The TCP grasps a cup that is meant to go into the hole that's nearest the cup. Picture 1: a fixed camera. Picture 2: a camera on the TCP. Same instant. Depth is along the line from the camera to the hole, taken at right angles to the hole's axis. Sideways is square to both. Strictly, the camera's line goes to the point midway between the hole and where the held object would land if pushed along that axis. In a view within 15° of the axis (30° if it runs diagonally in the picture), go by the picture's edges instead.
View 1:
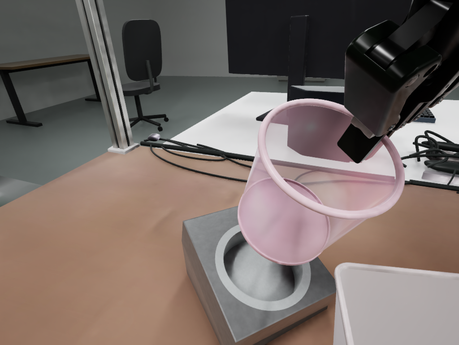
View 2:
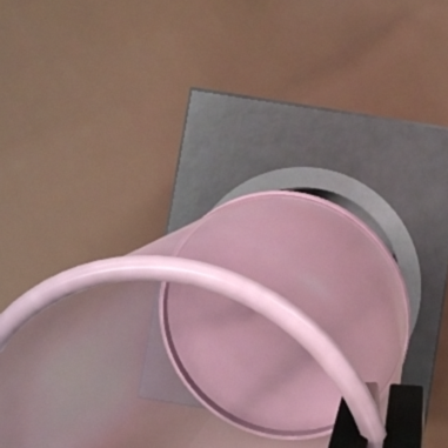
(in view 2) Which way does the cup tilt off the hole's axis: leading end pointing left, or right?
Right
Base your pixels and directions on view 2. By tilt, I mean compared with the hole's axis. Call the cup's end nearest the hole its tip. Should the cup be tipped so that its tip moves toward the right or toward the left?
Its tip should move toward the left.
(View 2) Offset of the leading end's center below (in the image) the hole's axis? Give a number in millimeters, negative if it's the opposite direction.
1.4
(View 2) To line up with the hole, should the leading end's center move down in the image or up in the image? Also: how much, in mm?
1.4 mm up
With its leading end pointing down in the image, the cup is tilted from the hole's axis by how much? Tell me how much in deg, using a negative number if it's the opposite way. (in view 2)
-11
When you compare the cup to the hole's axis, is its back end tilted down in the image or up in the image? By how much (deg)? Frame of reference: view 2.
11 degrees down
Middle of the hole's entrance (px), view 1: (263, 260)
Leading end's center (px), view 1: (283, 218)
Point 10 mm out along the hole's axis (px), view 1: (265, 255)
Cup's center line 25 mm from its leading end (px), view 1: (292, 205)
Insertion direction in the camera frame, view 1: [-0.15, 0.74, 0.66]
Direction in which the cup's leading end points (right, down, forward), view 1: [-0.15, 0.56, 0.82]
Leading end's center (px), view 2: (284, 315)
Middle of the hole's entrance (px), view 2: (302, 286)
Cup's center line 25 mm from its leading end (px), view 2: (263, 345)
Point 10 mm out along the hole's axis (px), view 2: (299, 289)
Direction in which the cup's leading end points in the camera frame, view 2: [0.12, -0.14, 0.98]
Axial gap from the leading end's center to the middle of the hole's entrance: 70.9 mm
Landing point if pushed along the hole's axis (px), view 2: (305, 289)
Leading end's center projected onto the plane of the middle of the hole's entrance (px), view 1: (264, 261)
